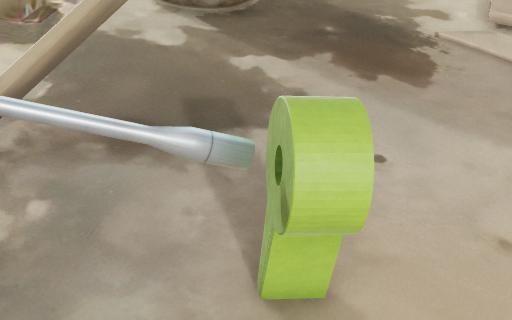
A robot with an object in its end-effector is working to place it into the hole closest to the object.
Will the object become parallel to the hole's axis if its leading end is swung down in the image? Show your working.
Leading end at (248, 154)
50 mm back along its center line: (144, 136)
If it were straight, that would be at (138, 154)
The difference has a component of 17.0 px up in the image
At about 2.26 px/mm, that's 17.0 / 2.26 = 7.5 mm
Its rear end leans asin(7.5 / 50) = 9° that way, so its leading end points down in the image
=> no

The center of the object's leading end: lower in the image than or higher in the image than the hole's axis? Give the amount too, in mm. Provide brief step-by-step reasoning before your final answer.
Leading end at (248, 154), hole at (278, 165)
Gap along the axis ≈ 13.6 mm
Pushed straight in, it lands at (277, 155)
Its miss has a component of 10.2 px up in the image
Scale that way ≈ 2.17 px/mm
Offset = 10.2 / 2.17 = 4.7 mm
=> 4.7 mm higher

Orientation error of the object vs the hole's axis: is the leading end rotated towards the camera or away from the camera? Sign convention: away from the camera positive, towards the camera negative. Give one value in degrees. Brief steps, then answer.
If it were straight, the object would be seen about 80° from end-on
It's seen about 67° from end-on
Its rear end leans 80 - 67 = 13° towards the camera, so its leading end points away from the camera
=> 13

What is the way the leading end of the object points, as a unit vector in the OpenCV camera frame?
[0.90, 0.15, 0.40]

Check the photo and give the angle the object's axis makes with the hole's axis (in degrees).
16
